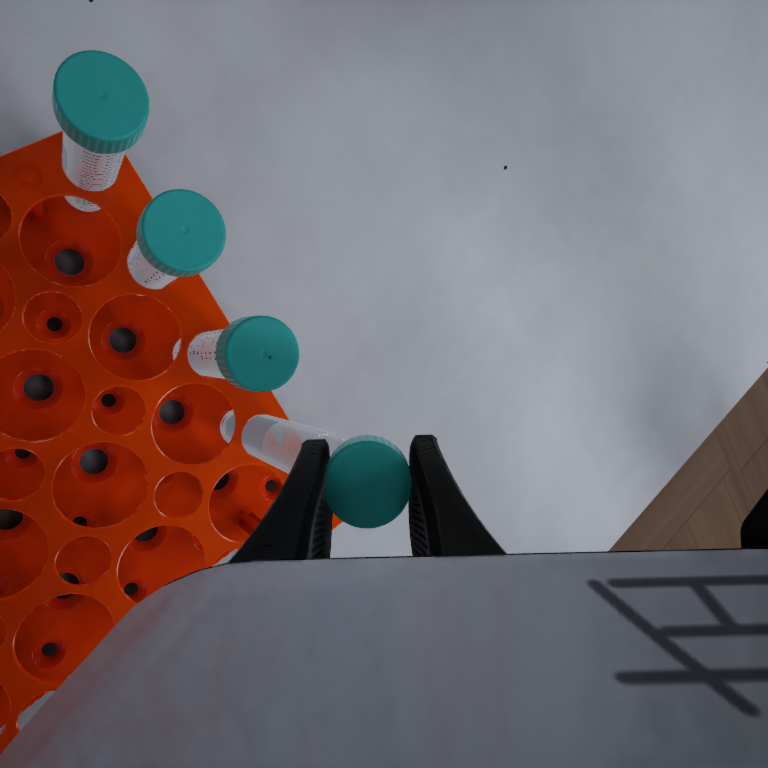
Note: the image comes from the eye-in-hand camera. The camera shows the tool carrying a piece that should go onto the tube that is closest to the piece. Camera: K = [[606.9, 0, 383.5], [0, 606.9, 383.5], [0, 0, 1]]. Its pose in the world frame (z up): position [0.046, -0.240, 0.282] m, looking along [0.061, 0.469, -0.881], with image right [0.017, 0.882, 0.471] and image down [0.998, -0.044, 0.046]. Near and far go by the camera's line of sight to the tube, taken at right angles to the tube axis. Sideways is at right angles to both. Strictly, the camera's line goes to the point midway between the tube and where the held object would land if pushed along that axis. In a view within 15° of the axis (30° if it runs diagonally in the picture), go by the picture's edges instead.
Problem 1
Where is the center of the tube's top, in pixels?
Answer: (326, 460)
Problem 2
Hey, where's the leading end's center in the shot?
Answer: (367, 477)
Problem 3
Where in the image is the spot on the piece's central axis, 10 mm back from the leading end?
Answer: (367, 484)
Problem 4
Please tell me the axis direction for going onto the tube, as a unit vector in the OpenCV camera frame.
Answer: [-0.47, -0.05, 0.88]
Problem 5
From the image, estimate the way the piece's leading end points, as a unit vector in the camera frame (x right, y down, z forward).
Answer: [-0.02, -0.03, 1.00]
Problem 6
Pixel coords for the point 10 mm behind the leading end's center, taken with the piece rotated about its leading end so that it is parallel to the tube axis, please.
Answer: (386, 484)
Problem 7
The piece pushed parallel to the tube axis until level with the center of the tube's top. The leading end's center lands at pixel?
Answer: (325, 460)
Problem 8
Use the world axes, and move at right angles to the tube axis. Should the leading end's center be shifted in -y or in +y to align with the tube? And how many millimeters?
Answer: +y, 0.1 mm
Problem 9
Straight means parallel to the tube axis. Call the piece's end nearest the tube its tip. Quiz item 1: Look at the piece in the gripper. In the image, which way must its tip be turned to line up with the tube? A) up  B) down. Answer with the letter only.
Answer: B
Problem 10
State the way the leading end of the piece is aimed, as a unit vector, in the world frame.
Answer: [0.03, 0.45, -0.89]
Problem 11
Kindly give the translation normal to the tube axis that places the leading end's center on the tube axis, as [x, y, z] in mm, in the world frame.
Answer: [0.0, 0.1, 0.0]
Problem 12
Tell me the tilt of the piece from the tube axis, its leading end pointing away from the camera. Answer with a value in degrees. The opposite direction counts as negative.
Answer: 25
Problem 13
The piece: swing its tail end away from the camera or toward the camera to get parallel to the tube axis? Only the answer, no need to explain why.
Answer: Away
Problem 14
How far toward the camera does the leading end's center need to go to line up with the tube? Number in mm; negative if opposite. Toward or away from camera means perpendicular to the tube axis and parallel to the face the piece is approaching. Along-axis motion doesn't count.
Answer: -0.1
